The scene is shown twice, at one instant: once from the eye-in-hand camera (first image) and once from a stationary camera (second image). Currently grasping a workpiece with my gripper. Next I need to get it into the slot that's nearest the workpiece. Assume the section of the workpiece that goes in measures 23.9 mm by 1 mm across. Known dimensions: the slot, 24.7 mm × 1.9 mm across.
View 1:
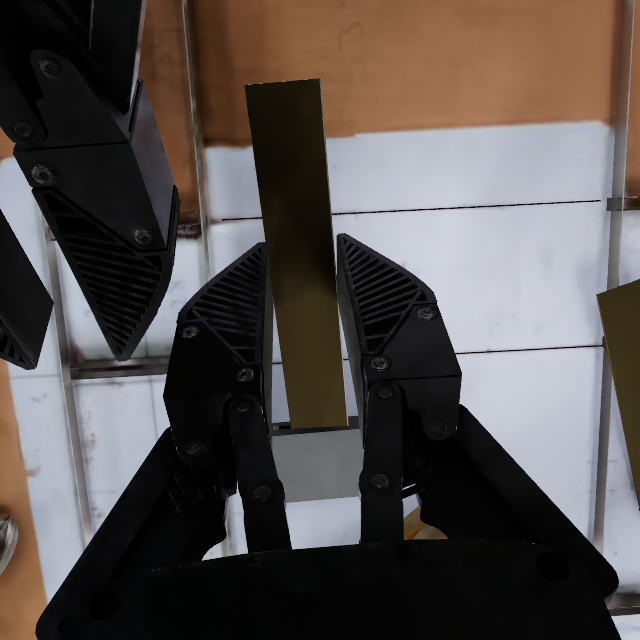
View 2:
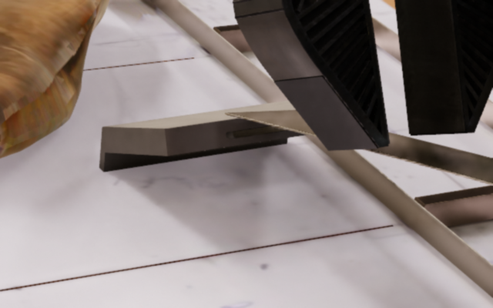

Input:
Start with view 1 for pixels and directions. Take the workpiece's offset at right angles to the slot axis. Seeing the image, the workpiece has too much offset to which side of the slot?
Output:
The right
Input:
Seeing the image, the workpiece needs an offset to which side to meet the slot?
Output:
The left
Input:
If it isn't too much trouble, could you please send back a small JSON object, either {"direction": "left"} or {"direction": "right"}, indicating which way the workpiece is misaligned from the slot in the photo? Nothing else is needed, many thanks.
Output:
{"direction": "right"}
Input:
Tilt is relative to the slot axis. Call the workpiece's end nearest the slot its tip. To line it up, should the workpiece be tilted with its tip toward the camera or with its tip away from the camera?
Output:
Tilt it 7.8° with its tip away from the camera.
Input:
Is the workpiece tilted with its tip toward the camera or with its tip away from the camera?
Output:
It's tilted 7.8° with its tip toward the camera.
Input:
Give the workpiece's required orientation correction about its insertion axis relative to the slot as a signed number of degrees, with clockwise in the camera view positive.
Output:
-5.3°
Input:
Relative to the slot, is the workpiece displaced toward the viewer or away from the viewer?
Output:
Toward the viewer
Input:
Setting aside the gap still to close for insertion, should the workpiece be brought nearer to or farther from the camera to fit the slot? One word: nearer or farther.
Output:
farther
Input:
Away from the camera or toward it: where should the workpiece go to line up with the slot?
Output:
Away from it
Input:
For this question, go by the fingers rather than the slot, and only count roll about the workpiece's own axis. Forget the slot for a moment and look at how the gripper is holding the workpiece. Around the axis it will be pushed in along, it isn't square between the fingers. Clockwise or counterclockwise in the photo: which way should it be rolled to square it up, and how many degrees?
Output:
counterclockwise, 5.2 degrees
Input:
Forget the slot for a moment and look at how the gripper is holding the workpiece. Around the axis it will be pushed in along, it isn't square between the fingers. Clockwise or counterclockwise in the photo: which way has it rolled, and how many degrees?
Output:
clockwise, 5.2 degrees
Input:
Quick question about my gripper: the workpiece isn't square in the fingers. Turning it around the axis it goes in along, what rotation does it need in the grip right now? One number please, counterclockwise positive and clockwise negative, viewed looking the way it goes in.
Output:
5.2°
